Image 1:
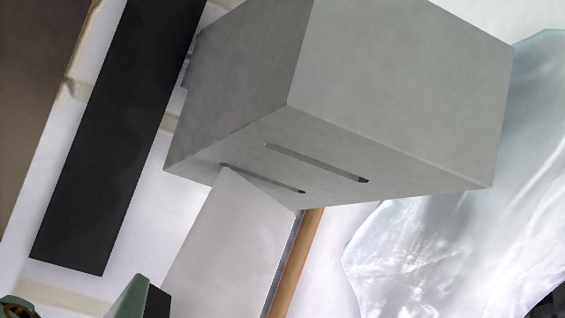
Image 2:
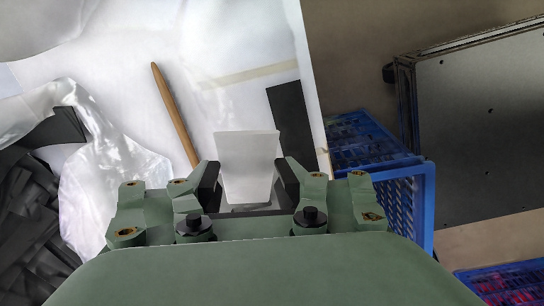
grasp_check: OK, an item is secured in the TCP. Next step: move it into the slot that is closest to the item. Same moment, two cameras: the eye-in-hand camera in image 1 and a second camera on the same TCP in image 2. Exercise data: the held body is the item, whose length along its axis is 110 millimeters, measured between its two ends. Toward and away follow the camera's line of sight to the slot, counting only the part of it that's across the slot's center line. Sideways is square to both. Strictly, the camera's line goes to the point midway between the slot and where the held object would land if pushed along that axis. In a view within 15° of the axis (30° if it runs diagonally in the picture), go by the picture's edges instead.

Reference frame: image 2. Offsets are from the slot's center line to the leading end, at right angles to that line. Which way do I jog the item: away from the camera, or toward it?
toward
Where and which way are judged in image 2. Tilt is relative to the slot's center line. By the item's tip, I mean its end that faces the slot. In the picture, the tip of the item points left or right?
left
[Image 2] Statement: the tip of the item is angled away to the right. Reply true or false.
false
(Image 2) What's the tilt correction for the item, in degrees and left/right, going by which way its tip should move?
7° right
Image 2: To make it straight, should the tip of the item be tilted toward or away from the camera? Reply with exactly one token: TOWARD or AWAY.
TOWARD
